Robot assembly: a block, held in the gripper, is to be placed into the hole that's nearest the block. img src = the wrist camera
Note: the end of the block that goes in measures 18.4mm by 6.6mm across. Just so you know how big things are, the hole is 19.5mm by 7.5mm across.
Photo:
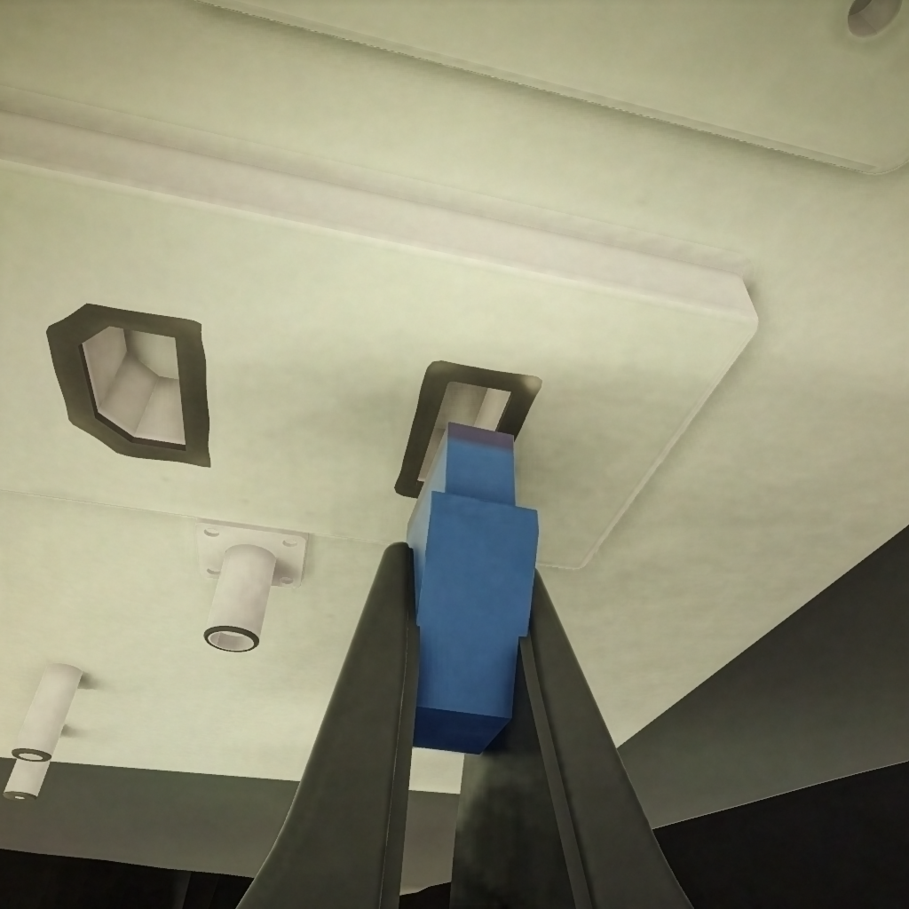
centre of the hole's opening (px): [460, 443]
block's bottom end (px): [456, 483]
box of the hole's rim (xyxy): [414, 380, 514, 495]
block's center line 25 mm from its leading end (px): [447, 723]
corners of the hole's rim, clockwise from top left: [448, 380], [514, 392], [470, 495], [414, 486]

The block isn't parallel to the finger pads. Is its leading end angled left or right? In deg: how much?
left, 0.5 degrees

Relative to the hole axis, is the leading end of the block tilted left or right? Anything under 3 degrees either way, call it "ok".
ok

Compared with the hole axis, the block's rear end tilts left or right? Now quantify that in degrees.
left, 0.9 degrees

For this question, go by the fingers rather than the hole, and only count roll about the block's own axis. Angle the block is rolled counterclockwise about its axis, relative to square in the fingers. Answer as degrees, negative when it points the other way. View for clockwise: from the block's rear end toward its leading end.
-2.3

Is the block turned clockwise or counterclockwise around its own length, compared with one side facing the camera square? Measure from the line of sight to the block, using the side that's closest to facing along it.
clockwise

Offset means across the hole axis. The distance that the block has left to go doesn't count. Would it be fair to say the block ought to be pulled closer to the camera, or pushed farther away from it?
pushed
